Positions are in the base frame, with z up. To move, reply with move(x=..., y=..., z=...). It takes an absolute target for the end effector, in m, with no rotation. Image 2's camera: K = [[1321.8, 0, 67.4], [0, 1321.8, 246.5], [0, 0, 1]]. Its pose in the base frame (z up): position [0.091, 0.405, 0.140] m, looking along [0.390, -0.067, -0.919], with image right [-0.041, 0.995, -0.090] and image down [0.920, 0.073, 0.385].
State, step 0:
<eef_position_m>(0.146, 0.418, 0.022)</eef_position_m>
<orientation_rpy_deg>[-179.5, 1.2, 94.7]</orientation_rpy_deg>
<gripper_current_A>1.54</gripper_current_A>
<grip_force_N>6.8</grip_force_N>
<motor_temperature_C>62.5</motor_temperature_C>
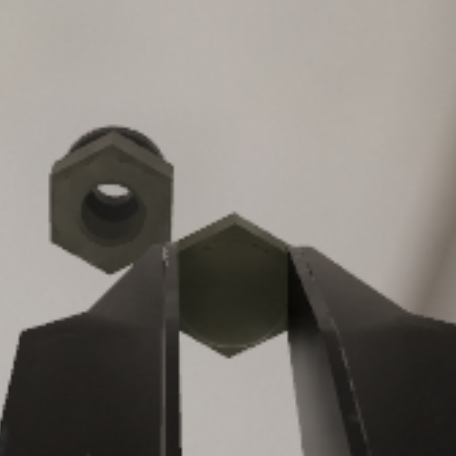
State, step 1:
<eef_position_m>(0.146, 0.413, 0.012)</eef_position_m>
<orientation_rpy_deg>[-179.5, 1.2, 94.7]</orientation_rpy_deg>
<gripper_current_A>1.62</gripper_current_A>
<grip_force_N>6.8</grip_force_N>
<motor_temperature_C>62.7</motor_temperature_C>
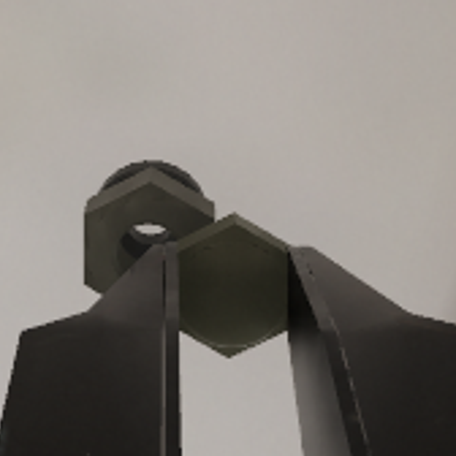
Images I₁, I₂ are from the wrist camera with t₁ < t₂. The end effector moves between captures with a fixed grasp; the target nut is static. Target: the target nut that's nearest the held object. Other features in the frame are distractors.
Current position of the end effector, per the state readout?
(0.146, 0.413, 0.012)

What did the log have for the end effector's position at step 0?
(0.146, 0.418, 0.022)
